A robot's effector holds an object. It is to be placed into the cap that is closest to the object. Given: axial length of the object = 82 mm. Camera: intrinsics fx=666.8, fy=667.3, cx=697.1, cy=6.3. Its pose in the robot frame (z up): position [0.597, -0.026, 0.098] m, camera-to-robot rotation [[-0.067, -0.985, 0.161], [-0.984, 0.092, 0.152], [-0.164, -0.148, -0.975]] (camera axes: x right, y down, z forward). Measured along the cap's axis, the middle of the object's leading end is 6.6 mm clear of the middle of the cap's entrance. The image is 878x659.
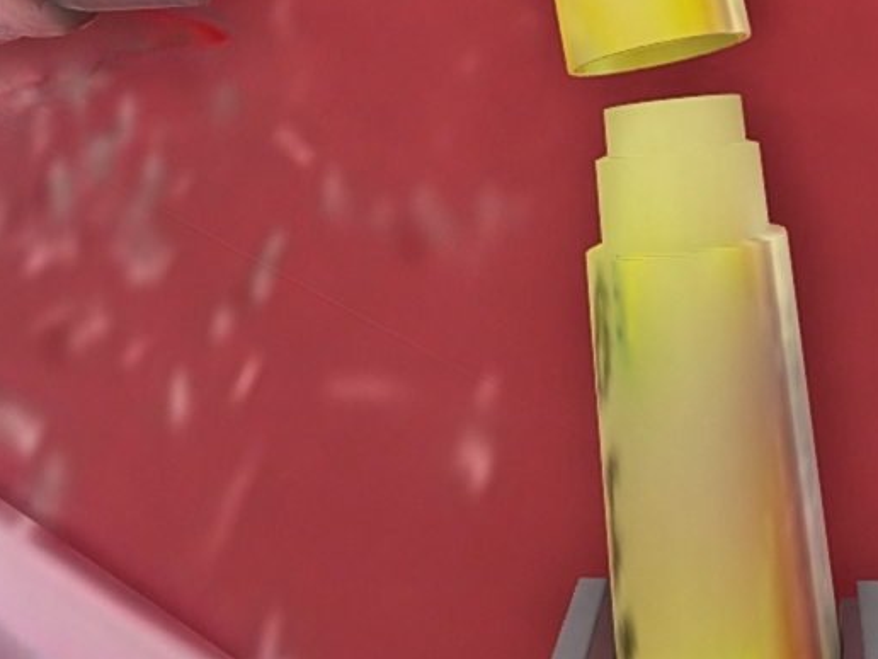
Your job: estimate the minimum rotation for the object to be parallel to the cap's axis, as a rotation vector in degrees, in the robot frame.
[0, -1, 6]
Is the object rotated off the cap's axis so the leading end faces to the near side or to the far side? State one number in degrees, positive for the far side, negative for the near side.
0
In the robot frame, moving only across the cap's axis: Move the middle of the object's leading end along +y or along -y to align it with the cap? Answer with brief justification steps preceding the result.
Move right ≈ -0.2 mm, along [0.14, -0.97, -0.20]
Move to the far side ≈ 2.2 mm, along [-0.03, 0.19, -0.98]
y: -0.2 × -0.97 + 2.2 × 0.19 = 0.6 mm
So: +y
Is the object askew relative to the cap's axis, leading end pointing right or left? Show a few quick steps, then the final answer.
Leading end at [672, 103]
50 mm back along its center line: [718, 552]
If it were straight, that would be at [764, 542]
The difference has a component of 46.3 px left
At about 8.98 px/mm, that's 46.3 / 8.98 = 5.2 mm
Its tail end leans asin(5.2 / 50) = 6° that way, so its leading end points right
So: right
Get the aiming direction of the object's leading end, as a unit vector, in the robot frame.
[1.00, 0.05, -0.02]
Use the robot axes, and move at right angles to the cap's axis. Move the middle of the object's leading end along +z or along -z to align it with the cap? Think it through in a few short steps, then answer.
Move right ≈ -0.2 mm, along [0.14, -0.97, -0.20]
Move to the far side ≈ 2.2 mm, along [-0.03, 0.19, -0.98]
z: -0.2 × -0.2 + 2.2 × -0.98 = -2.1 mm
So: -z
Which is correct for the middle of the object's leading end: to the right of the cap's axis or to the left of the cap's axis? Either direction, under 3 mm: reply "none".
none
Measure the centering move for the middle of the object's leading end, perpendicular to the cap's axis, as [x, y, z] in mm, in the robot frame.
[-0.1, 0.6, -2.1]
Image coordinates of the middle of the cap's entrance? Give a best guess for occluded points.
[660, 54]
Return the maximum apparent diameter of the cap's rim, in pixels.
163
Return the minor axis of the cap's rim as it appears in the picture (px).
20
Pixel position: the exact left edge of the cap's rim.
[580, 71]
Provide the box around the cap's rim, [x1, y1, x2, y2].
[579, 33, 738, 73]
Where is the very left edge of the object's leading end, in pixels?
[604, 110]
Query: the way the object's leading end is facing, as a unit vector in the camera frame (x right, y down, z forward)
[-0.11, -0.98, 0.19]
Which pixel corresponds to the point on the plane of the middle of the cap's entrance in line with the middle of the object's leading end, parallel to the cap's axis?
[662, 52]
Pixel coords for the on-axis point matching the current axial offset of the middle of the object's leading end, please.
[671, 104]
